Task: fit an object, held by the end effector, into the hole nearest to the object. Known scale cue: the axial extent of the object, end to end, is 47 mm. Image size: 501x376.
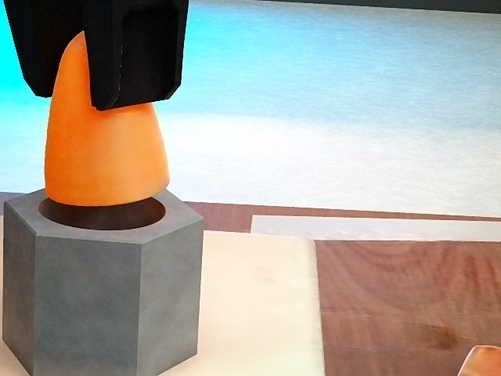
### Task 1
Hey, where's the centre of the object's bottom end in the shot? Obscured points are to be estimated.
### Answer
(109, 187)
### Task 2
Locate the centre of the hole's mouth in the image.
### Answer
(103, 208)
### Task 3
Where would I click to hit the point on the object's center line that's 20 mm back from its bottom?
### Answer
(102, 120)
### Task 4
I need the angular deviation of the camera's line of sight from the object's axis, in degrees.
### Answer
73 degrees
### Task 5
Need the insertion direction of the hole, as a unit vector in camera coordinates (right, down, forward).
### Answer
[-0.06, 0.95, 0.30]
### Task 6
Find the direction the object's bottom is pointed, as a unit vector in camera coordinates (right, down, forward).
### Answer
[0.06, 0.95, 0.30]
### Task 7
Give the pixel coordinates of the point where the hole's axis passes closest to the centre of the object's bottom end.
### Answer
(104, 187)
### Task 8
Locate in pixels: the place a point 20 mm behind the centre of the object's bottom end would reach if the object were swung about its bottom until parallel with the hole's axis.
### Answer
(111, 120)
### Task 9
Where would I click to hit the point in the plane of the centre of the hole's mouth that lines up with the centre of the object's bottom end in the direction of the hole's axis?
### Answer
(108, 209)
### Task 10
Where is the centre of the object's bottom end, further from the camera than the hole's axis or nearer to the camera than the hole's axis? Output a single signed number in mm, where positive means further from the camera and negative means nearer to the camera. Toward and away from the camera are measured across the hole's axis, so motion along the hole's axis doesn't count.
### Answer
-0.5
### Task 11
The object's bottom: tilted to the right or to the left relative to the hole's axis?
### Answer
right
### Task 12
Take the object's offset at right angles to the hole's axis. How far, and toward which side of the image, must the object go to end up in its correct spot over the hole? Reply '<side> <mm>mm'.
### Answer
left 1.4mm
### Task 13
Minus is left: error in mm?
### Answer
1.4 mm
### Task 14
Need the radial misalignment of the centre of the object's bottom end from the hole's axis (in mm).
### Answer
1.5 mm
